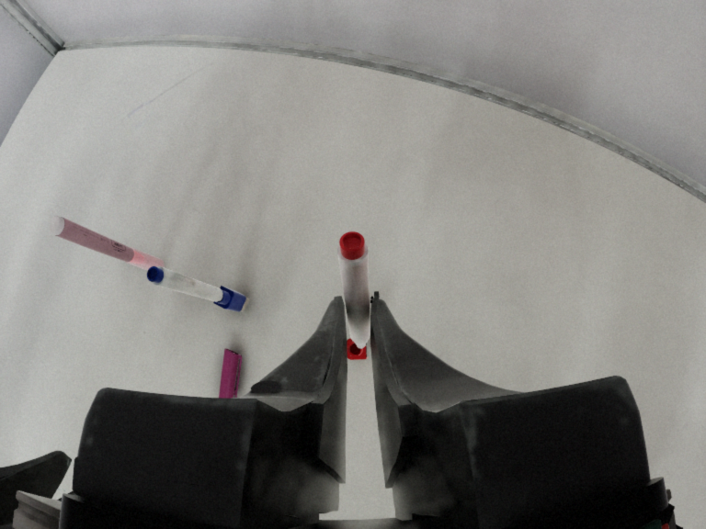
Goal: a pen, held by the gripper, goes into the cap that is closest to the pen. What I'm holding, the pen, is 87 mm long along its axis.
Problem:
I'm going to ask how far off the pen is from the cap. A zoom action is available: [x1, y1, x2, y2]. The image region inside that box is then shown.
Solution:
[300, 280, 400, 380]
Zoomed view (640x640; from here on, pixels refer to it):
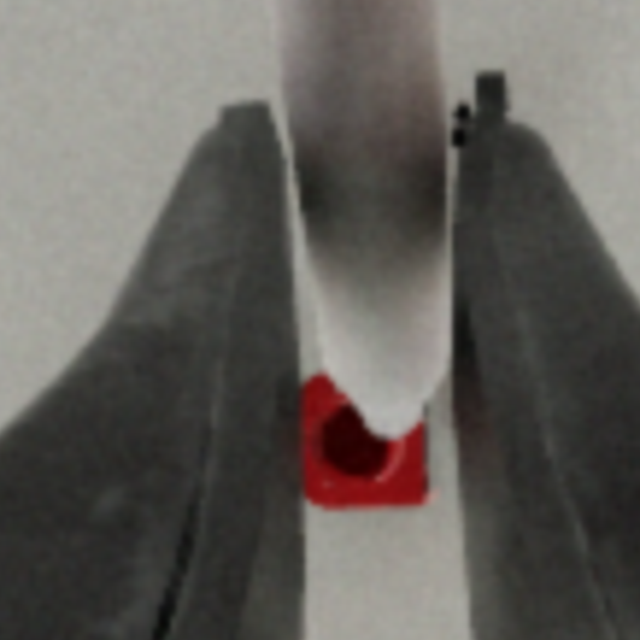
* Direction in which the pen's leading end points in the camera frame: [0.05, 0.56, 0.83]
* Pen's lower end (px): (392, 426)
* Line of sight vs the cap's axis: 5°
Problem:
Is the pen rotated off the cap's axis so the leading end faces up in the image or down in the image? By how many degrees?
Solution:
Down, 22°
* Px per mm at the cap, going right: 10.9
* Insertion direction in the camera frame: [0.10, 0.21, 0.97]
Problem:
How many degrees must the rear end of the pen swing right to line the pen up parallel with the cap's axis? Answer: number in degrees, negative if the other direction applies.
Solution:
-2
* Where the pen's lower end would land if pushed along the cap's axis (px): (417, 423)
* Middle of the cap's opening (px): (347, 441)
